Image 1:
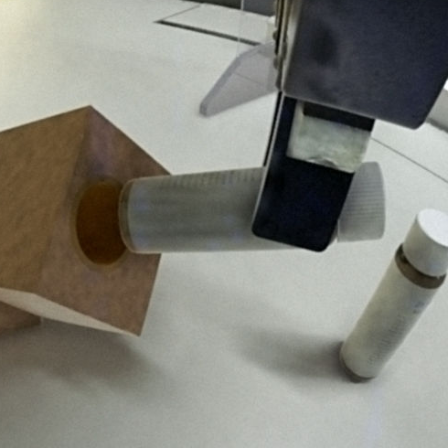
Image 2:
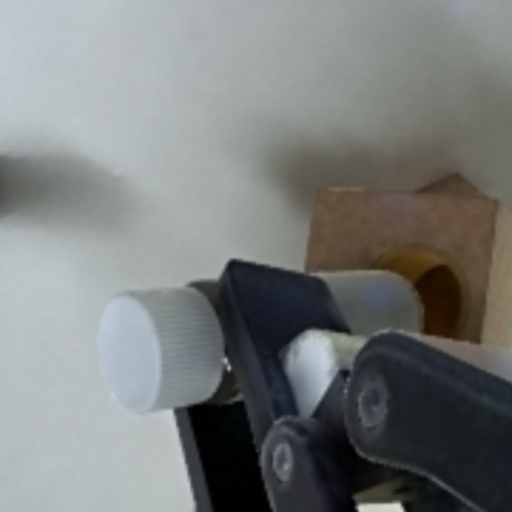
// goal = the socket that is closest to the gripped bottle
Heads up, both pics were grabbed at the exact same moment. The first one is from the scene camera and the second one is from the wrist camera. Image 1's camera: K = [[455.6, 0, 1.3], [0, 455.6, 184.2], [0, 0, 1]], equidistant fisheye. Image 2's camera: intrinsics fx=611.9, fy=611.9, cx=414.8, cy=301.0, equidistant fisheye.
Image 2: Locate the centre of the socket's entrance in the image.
(413, 301)
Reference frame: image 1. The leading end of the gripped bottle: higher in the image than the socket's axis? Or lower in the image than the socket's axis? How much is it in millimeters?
2 mm higher
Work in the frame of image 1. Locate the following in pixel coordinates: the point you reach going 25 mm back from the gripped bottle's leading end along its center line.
(207, 212)
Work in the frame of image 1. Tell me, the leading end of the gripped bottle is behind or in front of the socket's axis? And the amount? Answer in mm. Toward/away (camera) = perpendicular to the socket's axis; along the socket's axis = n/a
6 mm behind
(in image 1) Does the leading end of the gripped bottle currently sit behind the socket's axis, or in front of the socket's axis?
Behind
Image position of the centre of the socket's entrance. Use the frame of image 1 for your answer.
(105, 223)
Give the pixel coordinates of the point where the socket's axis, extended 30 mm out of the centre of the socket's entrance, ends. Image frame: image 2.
(372, 297)
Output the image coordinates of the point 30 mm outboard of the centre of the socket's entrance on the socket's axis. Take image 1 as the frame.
(184, 221)
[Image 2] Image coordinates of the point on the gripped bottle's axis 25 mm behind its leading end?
(325, 324)
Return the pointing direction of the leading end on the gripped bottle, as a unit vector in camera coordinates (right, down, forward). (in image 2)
[0.53, -0.06, 0.84]
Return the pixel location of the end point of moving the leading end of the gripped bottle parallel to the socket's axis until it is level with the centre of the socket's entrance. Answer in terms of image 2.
(395, 315)
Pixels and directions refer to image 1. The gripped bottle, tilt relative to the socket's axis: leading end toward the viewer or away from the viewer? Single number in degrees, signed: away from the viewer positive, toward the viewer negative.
-16
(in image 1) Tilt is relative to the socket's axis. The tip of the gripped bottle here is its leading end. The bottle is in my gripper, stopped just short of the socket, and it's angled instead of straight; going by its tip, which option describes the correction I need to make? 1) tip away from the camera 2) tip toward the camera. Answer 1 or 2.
1
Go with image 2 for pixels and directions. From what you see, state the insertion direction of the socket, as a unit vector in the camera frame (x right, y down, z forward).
[0.30, 0.03, 0.95]
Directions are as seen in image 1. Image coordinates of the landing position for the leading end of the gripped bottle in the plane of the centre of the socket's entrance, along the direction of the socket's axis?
(117, 216)
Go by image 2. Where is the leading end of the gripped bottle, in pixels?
(387, 315)
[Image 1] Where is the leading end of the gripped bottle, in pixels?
(131, 216)
